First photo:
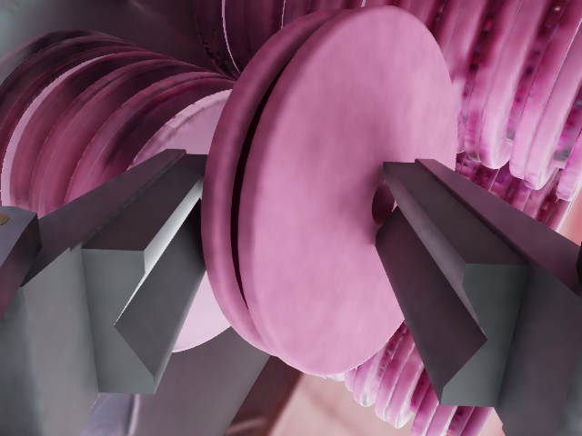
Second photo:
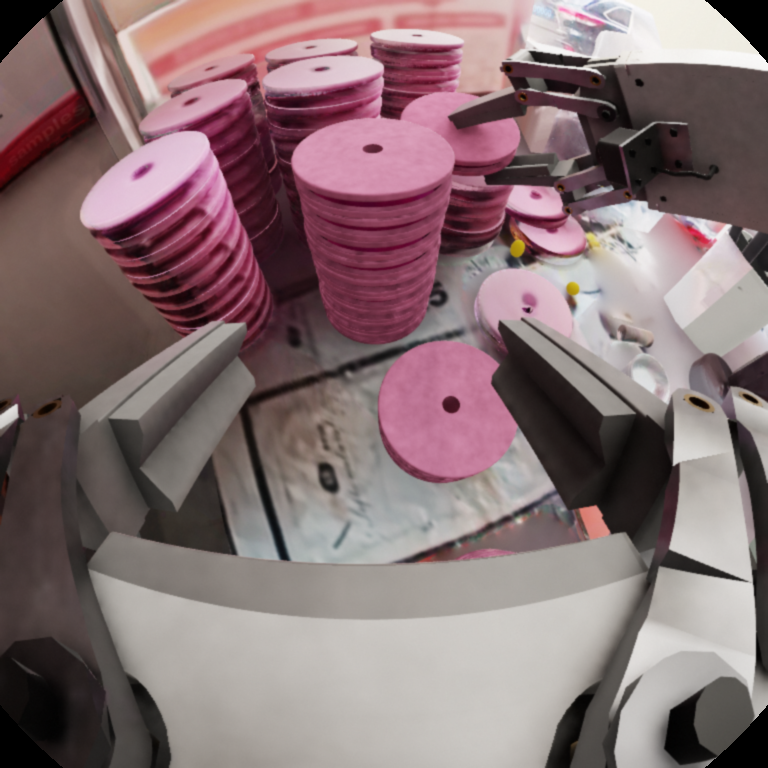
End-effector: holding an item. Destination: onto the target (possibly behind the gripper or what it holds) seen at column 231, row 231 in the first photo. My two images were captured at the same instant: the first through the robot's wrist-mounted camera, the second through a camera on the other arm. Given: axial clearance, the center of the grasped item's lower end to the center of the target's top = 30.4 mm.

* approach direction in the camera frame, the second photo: [-0.01, 0.37, 0.93]
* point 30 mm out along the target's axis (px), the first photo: (306, 274)
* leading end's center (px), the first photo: (331, 191)

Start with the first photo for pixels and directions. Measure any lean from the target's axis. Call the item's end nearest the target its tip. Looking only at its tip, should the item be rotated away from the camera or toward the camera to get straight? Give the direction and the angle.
Toward the camera, 10°

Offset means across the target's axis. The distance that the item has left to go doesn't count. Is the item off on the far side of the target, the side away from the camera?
No

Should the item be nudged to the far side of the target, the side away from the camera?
Yes
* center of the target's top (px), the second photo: (468, 158)
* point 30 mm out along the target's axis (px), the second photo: (474, 129)
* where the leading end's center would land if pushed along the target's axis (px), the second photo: (453, 168)
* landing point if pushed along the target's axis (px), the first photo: (247, 154)
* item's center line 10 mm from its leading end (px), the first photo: (363, 198)
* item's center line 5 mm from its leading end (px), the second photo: (459, 132)
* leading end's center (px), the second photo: (458, 137)

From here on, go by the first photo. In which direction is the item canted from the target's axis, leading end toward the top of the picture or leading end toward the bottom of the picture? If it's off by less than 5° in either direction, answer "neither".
down

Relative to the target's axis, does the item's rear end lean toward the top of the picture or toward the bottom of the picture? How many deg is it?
9° up

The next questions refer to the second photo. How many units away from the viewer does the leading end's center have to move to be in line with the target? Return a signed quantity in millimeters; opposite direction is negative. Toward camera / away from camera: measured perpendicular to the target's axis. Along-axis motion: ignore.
23.3

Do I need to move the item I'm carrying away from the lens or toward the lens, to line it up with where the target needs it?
I need to move it away from the lens.
